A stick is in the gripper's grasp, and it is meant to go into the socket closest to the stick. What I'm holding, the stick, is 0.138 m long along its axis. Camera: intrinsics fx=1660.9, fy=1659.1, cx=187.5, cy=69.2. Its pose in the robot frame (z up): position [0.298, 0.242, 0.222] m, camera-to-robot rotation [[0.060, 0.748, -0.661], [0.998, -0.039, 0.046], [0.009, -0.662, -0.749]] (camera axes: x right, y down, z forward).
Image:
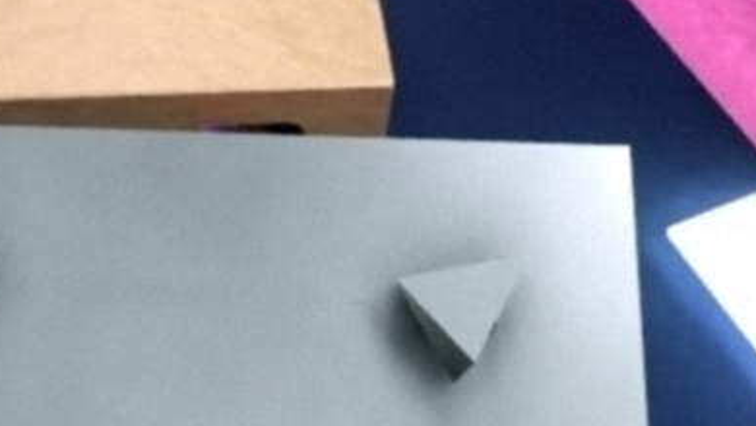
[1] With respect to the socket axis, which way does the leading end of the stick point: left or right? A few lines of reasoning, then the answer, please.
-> Leading end at (224, 127)
10 mm back along its center line: (222, 179)
If it were straight, that would be at (230, 187)
The difference has a component of 6.5 px left
At about 7.75 px/mm, that's 6.5 / 7.75 = 0.8 mm
Its back end leans asin(0.8 / 10) = 5° that way, so its leading end points right
Final answer: right
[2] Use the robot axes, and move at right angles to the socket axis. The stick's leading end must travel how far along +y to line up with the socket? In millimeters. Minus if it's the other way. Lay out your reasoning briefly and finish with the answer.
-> Move right ≈ 4.8 mm, along [0.00, 0.99, 0.10]
Move to the far side ≈ 5.1 mm, along [0.00, 0.10, -0.99]
y: 4.8 × 0.99 + 5.1 × 0.1 = 5.3 mm
Final answer: 5.3
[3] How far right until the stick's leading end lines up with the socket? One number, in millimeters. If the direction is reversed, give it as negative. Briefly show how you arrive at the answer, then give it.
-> Leading end at (224, 127), socket at (262, 145)
Gap along the axis ≈ 0.5 mm
Pushed straight in, it lands at (224, 125)
Its miss has a component of 35.8 px left
Scale that way ≈ 7.43 px/mm
Offset = 35.8 / 7.43 = 4.8 mm
Final answer: 4.8
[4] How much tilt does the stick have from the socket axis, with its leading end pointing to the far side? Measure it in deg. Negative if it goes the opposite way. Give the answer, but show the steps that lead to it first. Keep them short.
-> Leading end at (224, 127)
10 mm back along its center line: (222, 179)
If it were straight, that would be at (230, 187)
The difference has a component of 8.0 px to the near side
At about 4.71 px/mm, that's 8.0 / 4.71 = 1.7 mm
Its back end leans asin(1.7 / 10) = 10° that way, so its leading end points to the far side
Final answer: 10
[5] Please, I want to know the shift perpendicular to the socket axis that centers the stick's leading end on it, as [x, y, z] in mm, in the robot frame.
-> [0.0, 5.3, -4.6]
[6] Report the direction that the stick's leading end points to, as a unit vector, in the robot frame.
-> [-0.98, 0.10, -0.16]
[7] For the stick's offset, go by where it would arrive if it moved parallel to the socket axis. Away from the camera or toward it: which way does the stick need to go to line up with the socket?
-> away
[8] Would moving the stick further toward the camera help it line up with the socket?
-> No
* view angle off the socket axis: 51°
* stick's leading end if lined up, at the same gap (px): (262, 147)
